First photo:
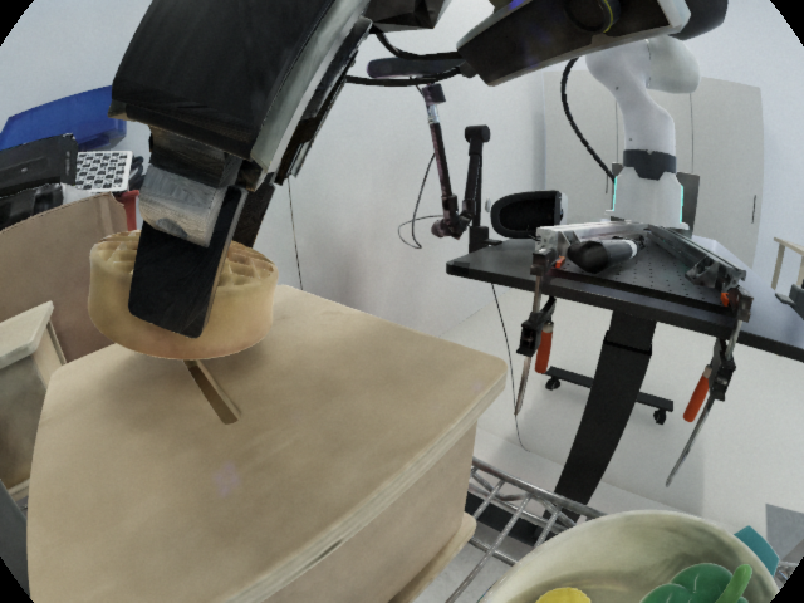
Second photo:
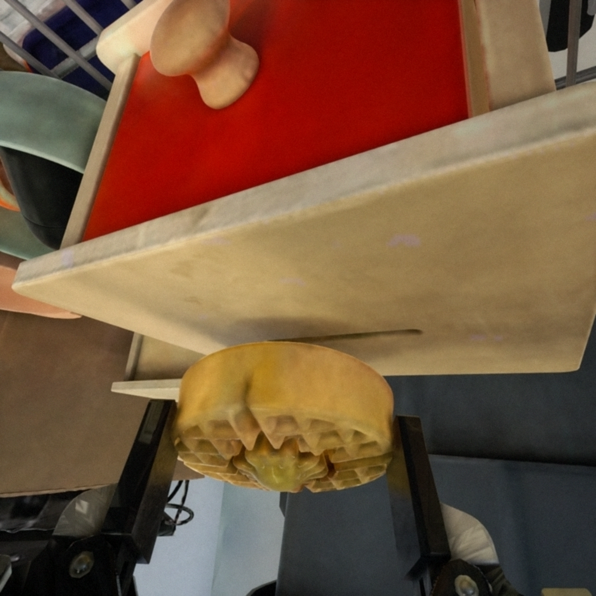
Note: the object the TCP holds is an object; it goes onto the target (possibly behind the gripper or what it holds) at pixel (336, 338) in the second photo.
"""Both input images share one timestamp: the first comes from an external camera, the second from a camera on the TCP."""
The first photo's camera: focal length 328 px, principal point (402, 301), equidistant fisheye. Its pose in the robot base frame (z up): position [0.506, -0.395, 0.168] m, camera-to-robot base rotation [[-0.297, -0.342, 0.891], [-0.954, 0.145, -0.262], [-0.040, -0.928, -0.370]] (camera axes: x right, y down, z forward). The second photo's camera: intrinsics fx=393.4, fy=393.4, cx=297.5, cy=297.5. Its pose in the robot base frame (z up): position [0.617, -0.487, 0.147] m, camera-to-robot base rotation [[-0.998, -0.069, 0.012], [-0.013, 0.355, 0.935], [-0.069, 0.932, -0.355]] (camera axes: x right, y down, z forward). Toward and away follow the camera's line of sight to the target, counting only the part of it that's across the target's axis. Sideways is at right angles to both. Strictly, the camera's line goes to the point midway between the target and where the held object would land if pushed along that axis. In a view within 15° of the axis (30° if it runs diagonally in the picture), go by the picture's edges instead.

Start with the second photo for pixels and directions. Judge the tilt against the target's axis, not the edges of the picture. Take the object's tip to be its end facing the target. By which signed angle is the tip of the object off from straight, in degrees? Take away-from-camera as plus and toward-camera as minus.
+20.9°
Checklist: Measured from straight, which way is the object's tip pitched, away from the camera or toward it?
The tip is pitched 20.9° away from the camera.
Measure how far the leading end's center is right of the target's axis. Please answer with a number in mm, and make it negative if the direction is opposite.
-16.3
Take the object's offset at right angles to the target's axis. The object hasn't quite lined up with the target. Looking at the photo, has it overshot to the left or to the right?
It has overshot to the left.
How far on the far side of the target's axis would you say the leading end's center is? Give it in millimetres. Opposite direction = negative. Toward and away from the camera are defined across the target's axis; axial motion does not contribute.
7.9
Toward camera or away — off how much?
7.9 mm away from the camera.
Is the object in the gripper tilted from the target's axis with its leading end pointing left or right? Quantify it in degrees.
left, 1.0 degrees
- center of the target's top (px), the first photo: (205, 377)
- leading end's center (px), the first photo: (180, 309)
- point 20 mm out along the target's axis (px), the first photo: (187, 325)
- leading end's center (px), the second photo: (286, 397)
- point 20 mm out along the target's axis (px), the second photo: (334, 395)
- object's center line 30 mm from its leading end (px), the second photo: (279, 486)
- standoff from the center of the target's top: 20.5 mm
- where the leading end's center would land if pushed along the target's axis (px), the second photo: (291, 341)
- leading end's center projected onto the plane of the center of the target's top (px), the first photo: (195, 357)
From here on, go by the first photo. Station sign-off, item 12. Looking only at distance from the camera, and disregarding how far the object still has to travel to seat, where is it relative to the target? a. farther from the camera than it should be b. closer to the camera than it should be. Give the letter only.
a
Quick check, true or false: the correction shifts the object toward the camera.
True
